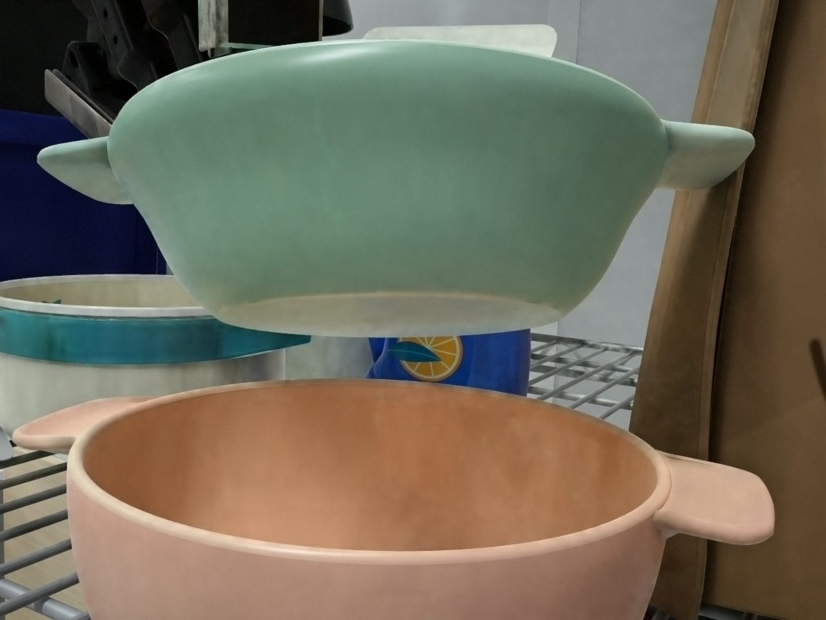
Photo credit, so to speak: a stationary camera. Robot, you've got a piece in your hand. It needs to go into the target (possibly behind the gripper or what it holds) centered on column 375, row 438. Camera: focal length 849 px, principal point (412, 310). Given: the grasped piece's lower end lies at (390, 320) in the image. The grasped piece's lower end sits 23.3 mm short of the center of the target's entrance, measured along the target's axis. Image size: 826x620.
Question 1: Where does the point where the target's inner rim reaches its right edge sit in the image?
(646, 449)

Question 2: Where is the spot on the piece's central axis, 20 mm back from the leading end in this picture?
(390, 232)

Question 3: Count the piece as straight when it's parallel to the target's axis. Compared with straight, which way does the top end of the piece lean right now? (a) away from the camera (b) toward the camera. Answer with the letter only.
a

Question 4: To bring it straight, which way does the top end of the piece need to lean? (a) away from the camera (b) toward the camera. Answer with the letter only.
b

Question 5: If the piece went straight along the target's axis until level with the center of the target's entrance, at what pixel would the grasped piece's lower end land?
(386, 422)

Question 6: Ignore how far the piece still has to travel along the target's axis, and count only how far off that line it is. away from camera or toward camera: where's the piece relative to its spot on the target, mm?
away from camera, 13.4 mm

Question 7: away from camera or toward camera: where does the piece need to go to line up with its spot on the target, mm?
toward camera, 13.4 mm

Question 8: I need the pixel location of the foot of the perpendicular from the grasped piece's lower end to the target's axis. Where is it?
(379, 329)

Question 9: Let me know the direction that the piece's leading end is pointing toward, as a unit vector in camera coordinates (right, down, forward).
[0.00, 0.99, -0.14]

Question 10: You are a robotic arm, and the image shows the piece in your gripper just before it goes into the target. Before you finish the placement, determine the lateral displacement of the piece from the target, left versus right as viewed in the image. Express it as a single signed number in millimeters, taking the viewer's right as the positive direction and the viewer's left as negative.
+2.2 mm

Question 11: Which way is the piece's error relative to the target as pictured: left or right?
Right

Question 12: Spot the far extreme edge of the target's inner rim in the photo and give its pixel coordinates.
(379, 379)

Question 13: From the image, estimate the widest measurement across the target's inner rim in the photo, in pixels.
574

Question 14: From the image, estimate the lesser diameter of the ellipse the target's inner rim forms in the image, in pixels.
170

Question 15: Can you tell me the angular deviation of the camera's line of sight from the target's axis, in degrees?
73.8

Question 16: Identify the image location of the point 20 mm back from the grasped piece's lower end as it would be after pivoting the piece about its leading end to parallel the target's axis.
(394, 230)
